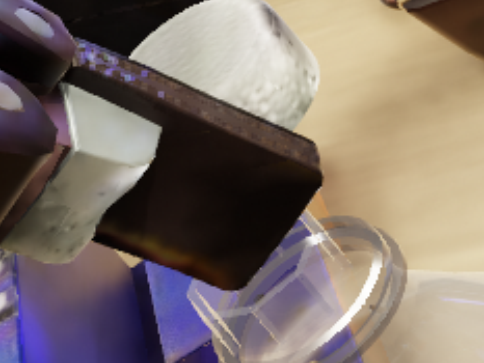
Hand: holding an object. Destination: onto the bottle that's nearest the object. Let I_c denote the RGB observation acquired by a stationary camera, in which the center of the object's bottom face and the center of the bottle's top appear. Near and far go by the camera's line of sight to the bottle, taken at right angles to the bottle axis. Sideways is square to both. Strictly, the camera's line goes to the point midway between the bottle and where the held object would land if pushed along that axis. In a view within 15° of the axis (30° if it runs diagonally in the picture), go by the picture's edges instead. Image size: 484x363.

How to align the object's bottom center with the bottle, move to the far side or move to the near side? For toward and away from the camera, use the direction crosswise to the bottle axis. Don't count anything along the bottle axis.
near side

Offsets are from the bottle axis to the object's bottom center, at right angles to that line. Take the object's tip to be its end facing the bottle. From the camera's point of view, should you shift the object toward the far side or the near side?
The near side

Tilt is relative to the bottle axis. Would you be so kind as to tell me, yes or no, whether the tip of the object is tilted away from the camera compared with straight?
Yes

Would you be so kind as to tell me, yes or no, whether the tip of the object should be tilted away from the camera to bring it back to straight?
No
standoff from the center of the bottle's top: 15 mm
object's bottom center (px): x=235, y=114
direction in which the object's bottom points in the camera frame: [0.48, 0.66, 0.57]
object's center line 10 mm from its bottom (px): x=194, y=63
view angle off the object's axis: 58 degrees
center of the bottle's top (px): x=253, y=260
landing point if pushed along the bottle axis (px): x=293, y=188

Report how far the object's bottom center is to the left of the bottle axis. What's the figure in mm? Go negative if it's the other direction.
-10

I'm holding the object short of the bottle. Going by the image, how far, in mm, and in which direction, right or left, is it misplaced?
10 mm, right
